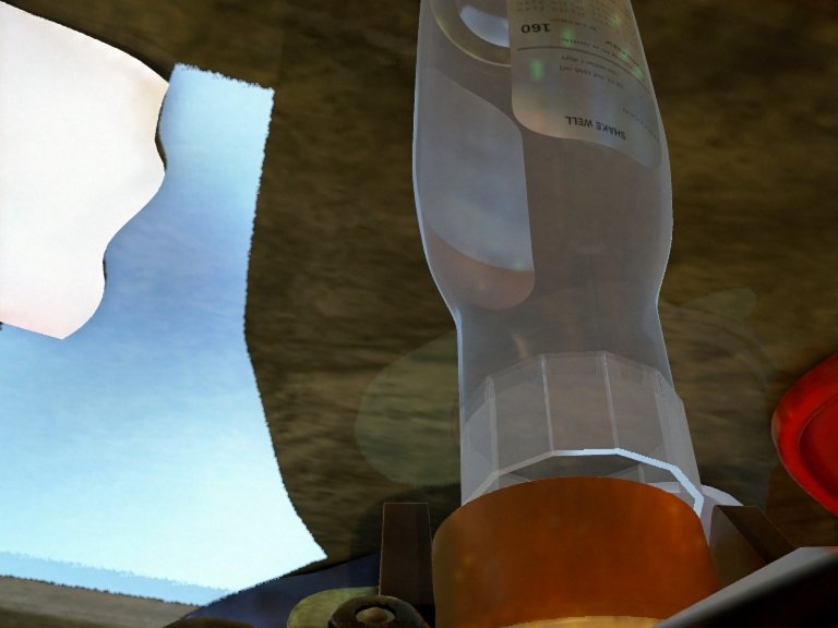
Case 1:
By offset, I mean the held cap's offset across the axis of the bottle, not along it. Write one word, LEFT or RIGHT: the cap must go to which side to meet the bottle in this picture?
RIGHT
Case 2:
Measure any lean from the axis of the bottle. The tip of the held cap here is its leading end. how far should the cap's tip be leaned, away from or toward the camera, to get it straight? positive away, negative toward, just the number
+4.4°
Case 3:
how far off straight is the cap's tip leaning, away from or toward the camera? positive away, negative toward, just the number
-4.4°
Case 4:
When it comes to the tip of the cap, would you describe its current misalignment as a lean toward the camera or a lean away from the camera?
Toward
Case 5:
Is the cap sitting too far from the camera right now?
Yes
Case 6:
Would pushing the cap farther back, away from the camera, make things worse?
Yes
